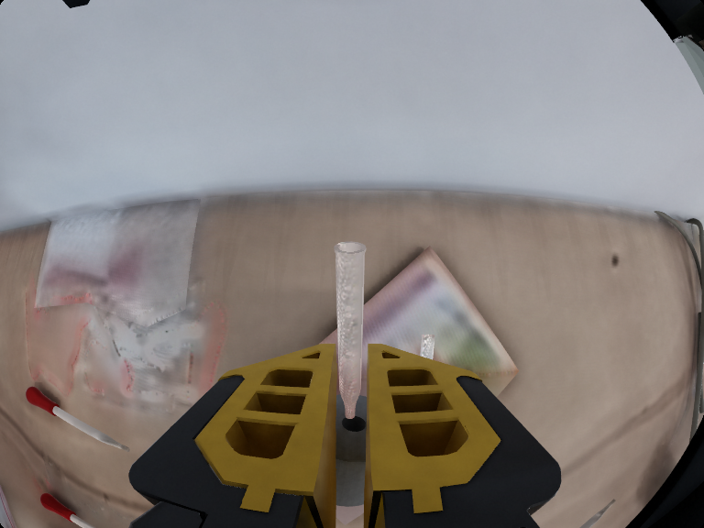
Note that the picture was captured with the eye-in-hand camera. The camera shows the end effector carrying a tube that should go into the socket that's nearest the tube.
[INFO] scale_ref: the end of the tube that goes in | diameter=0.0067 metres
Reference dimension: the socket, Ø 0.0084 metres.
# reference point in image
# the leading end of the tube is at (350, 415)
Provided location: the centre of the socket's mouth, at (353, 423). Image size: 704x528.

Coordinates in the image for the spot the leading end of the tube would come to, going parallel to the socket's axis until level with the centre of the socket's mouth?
(349, 420)
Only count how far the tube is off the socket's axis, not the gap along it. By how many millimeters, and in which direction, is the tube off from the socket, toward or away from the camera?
1.4 mm away from the camera
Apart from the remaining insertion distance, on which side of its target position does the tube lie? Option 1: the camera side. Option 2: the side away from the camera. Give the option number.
2
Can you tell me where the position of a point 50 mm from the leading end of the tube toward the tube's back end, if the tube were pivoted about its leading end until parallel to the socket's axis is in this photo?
(370, 277)
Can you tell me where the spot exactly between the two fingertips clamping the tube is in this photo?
(352, 353)
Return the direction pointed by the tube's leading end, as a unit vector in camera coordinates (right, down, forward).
[0.00, 0.90, 0.43]
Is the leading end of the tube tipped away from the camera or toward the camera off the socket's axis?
away
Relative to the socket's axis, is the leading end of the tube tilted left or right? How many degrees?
right, 5 degrees
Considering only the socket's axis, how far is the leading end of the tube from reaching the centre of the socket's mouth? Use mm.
2.4 mm
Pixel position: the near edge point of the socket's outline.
(352, 431)
